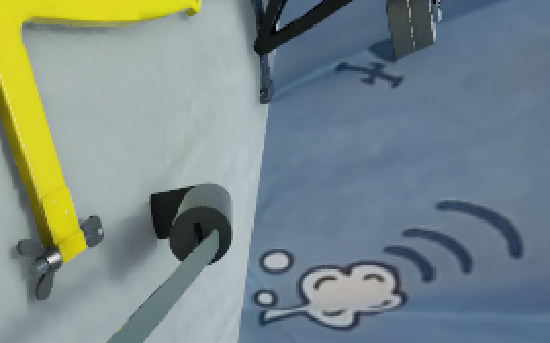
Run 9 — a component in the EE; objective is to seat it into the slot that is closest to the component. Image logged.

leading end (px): (218, 238)
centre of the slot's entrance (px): (199, 238)
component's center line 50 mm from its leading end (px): (177, 284)

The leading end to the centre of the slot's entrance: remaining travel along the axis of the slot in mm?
Unclear at this size: probably 0 to 13 mm. A closer look would help.
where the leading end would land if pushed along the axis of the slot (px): (218, 235)
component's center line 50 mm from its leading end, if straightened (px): (214, 281)

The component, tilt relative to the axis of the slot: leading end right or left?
right

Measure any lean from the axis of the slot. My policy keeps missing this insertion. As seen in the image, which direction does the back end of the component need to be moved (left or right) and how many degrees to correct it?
Right, 14 degrees

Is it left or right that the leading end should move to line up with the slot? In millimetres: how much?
left, 7.9 mm

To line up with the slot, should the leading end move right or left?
left

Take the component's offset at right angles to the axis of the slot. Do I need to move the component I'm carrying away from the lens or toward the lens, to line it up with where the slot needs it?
I need to move it away from the lens.

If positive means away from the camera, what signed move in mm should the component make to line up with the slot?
+1.9 mm

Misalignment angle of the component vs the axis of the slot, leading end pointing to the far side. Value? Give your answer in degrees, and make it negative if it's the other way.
-4

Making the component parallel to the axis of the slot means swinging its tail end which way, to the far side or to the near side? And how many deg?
near side, 4 degrees
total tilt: 15 degrees
